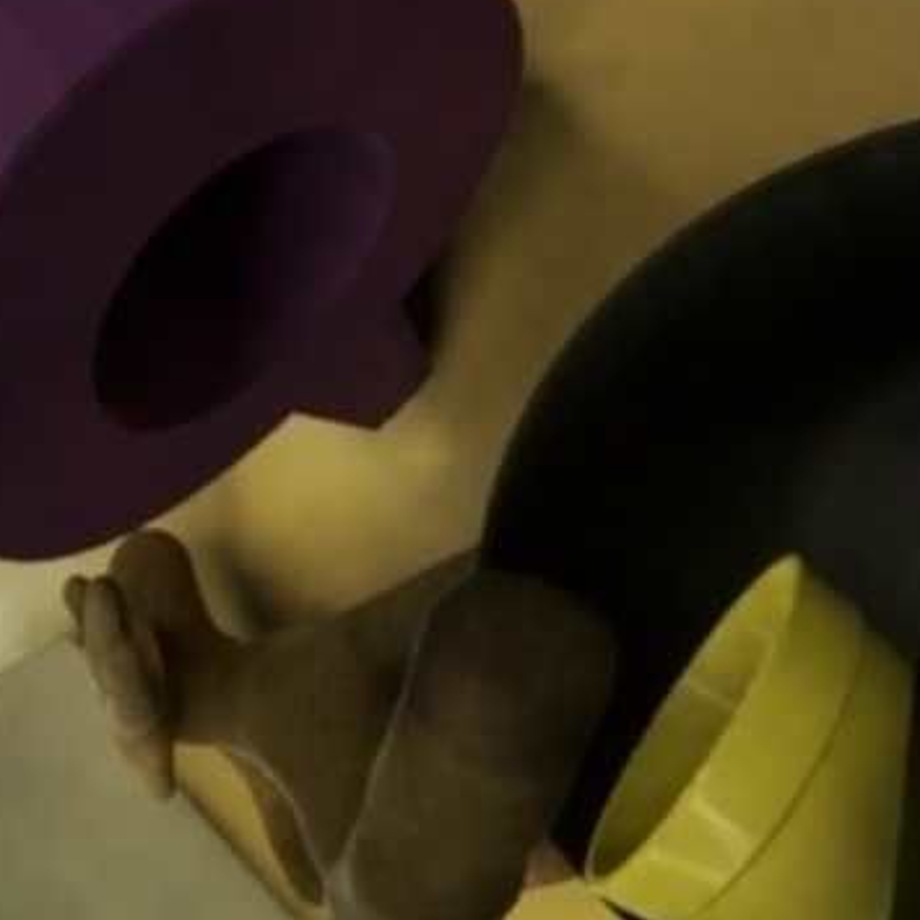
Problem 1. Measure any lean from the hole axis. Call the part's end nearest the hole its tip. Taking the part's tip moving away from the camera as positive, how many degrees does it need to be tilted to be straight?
-5°
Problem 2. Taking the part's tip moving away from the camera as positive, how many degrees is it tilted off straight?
5°
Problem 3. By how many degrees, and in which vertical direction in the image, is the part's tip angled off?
10° down
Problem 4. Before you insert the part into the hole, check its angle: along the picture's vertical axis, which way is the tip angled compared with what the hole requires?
Down
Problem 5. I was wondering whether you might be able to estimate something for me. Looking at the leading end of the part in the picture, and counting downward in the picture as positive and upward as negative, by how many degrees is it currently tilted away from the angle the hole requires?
+10°
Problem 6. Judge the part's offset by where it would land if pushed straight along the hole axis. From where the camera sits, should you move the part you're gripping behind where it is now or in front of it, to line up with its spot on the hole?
Behind
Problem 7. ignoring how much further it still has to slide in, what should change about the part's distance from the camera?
make it farther
